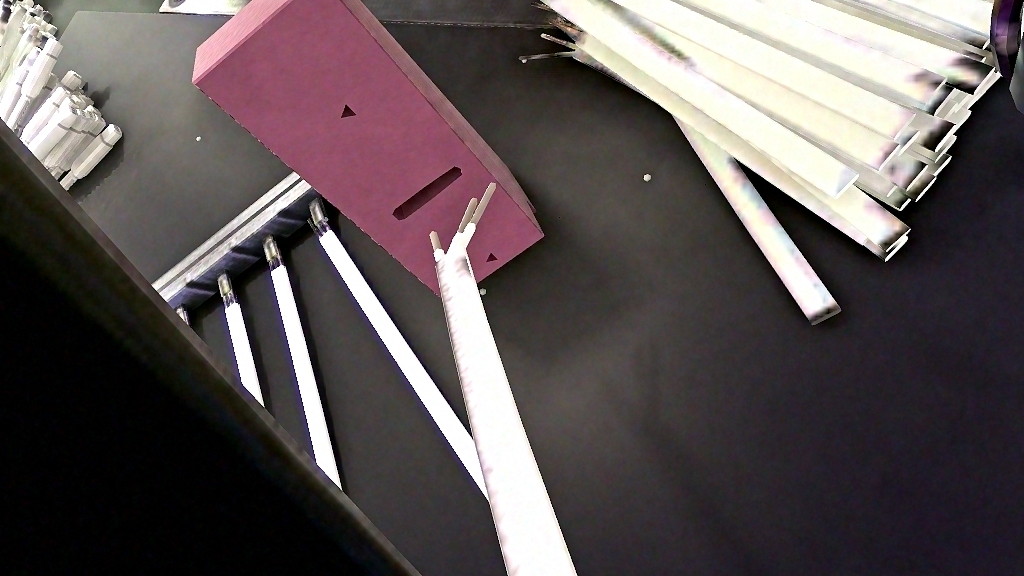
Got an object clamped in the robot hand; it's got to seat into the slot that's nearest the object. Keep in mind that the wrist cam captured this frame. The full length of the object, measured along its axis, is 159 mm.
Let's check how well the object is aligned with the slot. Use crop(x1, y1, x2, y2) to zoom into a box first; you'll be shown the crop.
crop(290, 100, 750, 560)
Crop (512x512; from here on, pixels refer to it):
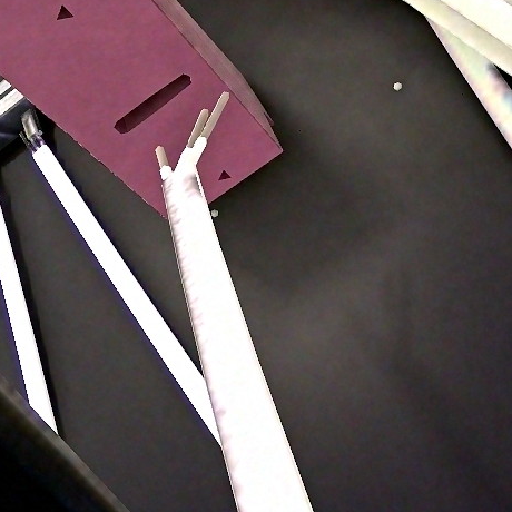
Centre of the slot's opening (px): (153, 104)
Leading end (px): (192, 122)
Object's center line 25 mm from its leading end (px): (209, 163)
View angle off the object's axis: 22°
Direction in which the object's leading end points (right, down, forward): [-0.21, -0.45, 0.87]
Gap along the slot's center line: 24.7 mm
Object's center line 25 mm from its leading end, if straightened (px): (216, 185)
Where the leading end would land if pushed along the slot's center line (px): (172, 71)
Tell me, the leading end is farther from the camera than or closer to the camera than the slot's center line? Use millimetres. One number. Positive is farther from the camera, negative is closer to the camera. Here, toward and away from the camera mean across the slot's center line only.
-8.0
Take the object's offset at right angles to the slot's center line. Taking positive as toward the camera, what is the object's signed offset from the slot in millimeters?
+8.0 mm
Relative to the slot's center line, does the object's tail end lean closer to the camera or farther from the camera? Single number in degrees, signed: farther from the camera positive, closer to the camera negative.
-14
